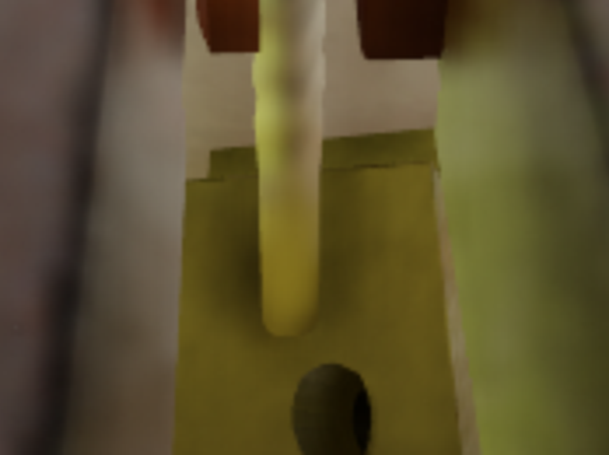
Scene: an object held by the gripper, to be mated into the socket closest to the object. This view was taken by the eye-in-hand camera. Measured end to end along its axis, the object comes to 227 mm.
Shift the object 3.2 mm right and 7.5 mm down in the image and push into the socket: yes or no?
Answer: No. Tilt the object's rear end 10° left and 23° down in the image, pivoting on its leading end. Then make that move, and slide it straight in.
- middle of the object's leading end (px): [290, 309]
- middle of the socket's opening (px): [332, 415]
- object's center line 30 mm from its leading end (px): [289, 98]

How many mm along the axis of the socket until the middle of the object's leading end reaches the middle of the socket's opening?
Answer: Can't tell exactly from nearly end-on: roughly 0 to 14 mm. A look from the side would help.
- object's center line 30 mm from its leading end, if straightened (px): [212, 273]
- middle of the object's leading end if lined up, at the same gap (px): [326, 415]
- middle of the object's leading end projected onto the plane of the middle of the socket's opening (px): [296, 312]
